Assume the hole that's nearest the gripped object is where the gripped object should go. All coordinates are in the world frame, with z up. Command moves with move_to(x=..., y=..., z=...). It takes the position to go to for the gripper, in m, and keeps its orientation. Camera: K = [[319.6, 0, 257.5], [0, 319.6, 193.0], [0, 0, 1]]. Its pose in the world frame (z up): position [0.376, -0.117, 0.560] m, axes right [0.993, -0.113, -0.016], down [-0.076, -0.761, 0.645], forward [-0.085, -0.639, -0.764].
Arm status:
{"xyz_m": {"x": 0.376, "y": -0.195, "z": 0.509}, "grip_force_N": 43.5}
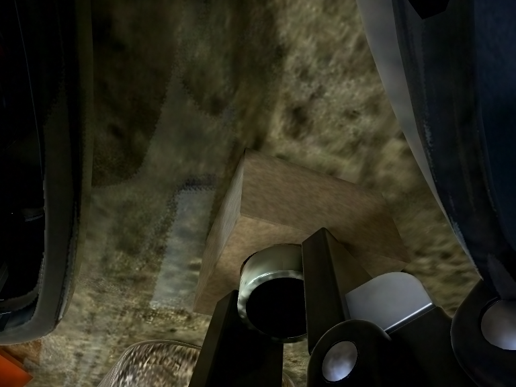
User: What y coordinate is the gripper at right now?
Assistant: -0.195 m
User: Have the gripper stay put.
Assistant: move_to(x=0.376, y=-0.195, z=0.509)
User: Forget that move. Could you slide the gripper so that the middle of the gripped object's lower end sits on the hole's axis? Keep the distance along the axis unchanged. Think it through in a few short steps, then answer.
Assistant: Now at {"x": 0.376, "y": -0.195, "z": 0.509}
Move by {"x": -0.001, "y": -0.003, "z": 0.000}
x: 0.376 - 0.001 = 0.375
y: -0.195 - 0.003 = -0.198
z: 0.509 + 0.000 = 0.509
=> move_to(x=0.375, y=-0.198, z=0.509)
